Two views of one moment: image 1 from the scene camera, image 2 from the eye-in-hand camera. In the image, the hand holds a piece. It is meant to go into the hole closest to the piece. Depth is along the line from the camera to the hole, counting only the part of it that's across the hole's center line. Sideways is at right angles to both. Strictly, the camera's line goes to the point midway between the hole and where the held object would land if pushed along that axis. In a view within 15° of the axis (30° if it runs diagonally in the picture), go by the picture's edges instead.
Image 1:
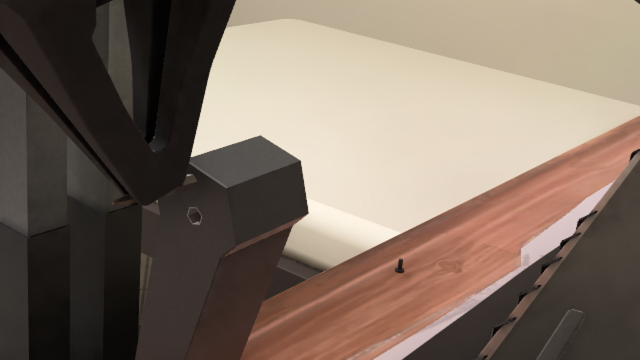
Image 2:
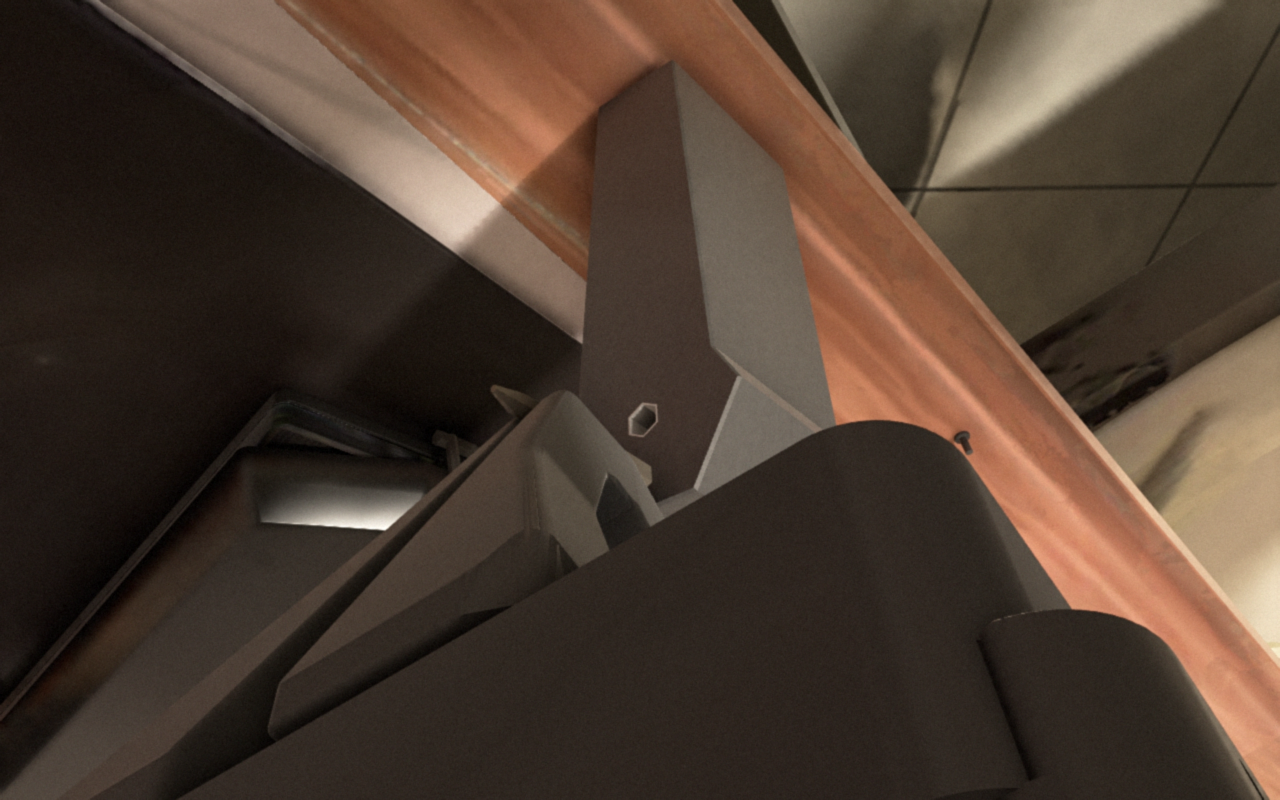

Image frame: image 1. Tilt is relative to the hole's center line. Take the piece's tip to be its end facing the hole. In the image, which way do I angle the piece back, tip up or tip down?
Tip up

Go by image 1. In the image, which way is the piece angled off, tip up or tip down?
Tip down

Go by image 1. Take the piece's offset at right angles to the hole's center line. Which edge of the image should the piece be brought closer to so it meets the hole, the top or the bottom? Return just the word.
bottom

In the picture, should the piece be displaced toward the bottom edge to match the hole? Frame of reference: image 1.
Yes

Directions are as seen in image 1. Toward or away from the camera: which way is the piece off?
Toward the camera

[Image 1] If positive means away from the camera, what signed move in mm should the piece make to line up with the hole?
+7.0 mm

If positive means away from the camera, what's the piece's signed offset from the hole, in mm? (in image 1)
-7.0 mm
